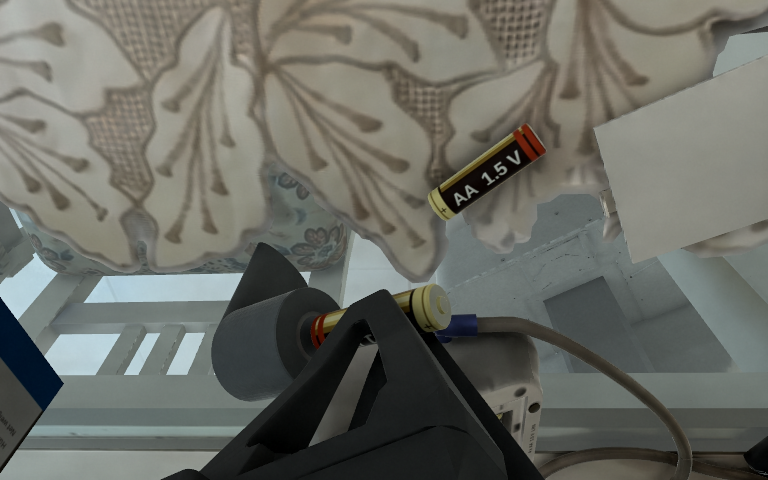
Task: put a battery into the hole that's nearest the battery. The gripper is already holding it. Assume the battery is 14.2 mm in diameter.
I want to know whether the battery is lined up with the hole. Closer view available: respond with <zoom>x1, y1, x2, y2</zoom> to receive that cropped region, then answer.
<zoom>270, 250, 470, 450</zoom>
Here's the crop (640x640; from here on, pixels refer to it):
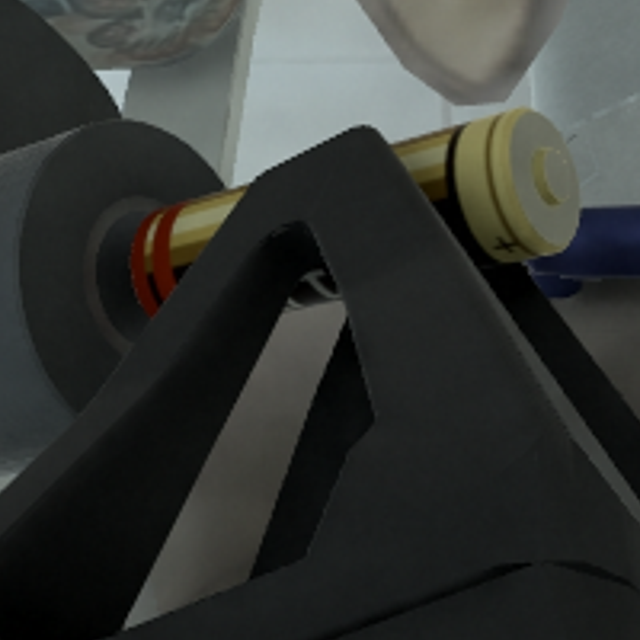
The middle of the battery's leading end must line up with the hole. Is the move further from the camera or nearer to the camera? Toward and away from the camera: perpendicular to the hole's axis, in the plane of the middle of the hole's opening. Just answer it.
Nearer
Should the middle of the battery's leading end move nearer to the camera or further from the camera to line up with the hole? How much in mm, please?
2.1 mm nearer
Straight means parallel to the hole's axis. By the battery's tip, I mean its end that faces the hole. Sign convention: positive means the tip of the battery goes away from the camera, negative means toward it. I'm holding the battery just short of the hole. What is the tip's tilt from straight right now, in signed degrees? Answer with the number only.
-3.0
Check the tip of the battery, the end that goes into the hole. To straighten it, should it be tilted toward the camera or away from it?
Away from it
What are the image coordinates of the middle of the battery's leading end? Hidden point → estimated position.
(170, 271)
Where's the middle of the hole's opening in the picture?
(148, 279)
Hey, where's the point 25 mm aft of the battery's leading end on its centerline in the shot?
(347, 227)
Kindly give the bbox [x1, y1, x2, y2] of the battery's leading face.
[125, 209, 212, 336]
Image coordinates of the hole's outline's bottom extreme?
(163, 348)
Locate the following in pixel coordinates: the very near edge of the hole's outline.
(97, 292)
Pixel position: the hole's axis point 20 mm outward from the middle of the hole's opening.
(281, 246)
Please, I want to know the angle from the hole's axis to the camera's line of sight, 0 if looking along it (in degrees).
44.6
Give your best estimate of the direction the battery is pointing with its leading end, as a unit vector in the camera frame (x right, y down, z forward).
[-0.80, 0.29, 0.52]
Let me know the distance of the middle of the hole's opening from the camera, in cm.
17.7 cm
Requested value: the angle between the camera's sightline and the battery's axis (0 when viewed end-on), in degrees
48.4
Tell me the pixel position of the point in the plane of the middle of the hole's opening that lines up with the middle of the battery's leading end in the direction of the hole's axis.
(161, 274)
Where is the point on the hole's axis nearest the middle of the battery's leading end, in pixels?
(157, 277)
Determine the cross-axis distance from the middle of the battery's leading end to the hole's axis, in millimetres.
2.1
